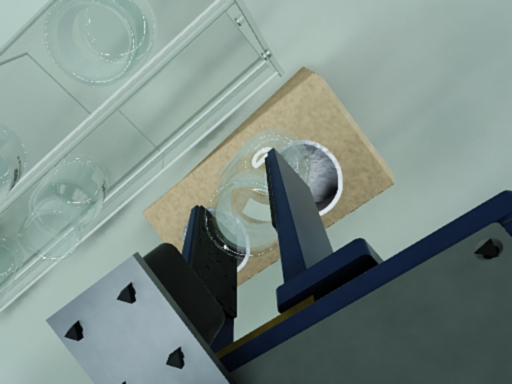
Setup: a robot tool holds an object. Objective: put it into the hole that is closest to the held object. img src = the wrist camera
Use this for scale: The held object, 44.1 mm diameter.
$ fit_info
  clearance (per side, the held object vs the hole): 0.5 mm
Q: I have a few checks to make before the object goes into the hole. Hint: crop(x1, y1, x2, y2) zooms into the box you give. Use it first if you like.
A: crop(170, 50, 380, 260)
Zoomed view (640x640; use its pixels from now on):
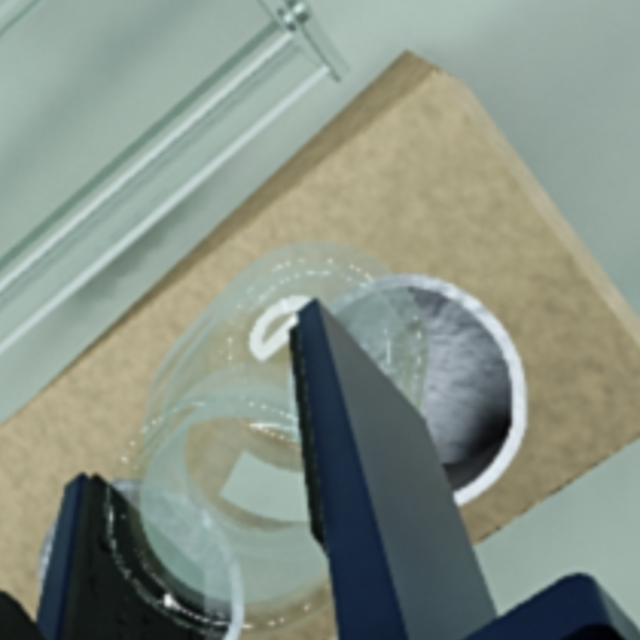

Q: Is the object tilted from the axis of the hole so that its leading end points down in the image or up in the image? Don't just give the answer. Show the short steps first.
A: Leading end at [318, 349]
50 mm back along its center line: [277, 428]
If it were straight, that would be at [244, 391]
The difference has a component of 35.8 px down in the image
At about 6.06 px/mm, that's 35.8 / 6.06 = 5.9 mm
Its tail end leans asin(5.9 / 50) = 7° that way, so its leading end points up in the image
Answer: Up

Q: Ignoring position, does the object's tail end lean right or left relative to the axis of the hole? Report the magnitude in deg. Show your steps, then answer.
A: Leading end at [318, 349]
50 mm back along its center line: [277, 428]
If it were straight, that would be at [244, 391]
The difference has a component of 31.9 px right
At about 5.93 px/mm, that's 31.9 / 5.93 = 5.4 mm
Its tail end leans asin(5.4 / 50) = 6° that way, so its leading end points left
Answer: 6° right

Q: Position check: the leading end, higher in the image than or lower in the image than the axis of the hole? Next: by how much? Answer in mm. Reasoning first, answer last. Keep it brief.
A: Leading end at [318, 349], hole at [404, 396]
Gap along the axis ≈ 15.3 mm
Pushed straight in, it lands at [336, 338]
Its miss has a component of 54.5 px up in the image
Scale that way ≈ 4.76 px/mm
Offset = 54.5 / 4.76 = 11.4 mm
Answer: 11.4 mm higher

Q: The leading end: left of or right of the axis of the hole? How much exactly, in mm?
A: 14.6 mm left

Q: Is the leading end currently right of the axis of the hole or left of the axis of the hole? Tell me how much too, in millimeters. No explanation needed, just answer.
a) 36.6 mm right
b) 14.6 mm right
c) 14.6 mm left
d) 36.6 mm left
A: c
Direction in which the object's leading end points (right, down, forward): [0.17, -0.32, 0.93]
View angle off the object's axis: 17°
